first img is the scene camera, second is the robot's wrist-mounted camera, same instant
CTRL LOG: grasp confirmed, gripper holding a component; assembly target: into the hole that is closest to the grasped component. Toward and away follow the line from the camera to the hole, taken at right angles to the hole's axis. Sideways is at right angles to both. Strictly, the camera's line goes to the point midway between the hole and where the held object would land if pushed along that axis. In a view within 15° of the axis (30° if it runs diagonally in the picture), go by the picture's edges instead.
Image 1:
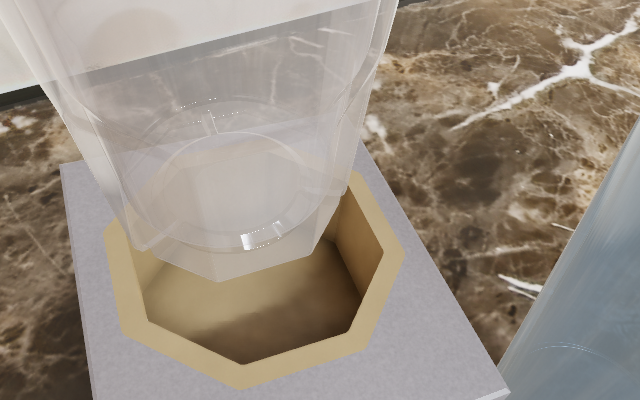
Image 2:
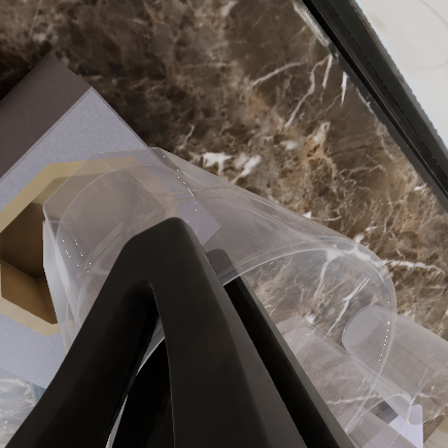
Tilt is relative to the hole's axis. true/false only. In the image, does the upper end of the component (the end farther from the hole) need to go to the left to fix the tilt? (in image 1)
false

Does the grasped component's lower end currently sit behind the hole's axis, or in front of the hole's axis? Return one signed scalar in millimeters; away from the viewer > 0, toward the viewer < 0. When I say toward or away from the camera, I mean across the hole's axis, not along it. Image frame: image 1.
16.7

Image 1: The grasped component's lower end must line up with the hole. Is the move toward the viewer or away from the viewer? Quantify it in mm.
16.7 mm toward

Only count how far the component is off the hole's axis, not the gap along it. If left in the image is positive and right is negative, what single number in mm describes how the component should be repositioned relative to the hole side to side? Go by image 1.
-6.6 mm

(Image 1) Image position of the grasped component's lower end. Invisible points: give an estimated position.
[233, 187]

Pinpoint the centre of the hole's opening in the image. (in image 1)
[256, 242]

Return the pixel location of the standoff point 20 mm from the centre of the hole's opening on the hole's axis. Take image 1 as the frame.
[257, 198]

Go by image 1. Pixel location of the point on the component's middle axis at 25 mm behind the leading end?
[225, 124]

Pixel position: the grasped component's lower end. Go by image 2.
[121, 222]

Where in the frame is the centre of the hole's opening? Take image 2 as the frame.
[87, 250]

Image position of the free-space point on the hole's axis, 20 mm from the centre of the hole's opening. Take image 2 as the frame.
[105, 279]

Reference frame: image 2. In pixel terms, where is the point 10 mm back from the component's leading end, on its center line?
[131, 234]

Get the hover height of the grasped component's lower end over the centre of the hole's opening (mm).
5.0

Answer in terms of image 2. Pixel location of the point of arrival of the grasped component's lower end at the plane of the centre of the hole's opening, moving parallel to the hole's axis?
[116, 216]

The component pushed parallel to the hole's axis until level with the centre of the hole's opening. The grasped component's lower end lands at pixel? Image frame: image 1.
[233, 198]
